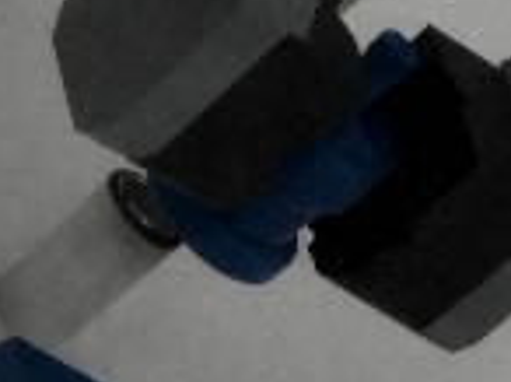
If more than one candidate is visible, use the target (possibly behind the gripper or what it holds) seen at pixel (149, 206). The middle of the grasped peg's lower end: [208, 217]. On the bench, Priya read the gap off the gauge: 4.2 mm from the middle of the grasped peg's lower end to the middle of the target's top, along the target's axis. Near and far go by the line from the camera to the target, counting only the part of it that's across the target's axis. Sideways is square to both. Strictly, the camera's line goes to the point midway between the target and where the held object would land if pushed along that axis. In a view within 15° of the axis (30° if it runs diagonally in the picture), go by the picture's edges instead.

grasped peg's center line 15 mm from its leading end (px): [337, 102]
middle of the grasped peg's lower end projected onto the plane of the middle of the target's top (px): [173, 248]

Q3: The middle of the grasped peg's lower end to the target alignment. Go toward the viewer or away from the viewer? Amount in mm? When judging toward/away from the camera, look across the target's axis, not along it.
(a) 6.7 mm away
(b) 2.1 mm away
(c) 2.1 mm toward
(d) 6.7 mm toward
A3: b

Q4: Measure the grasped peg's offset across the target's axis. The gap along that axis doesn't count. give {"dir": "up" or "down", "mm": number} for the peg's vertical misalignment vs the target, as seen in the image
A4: {"dir": "down", "mm": 3.9}

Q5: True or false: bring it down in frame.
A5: False
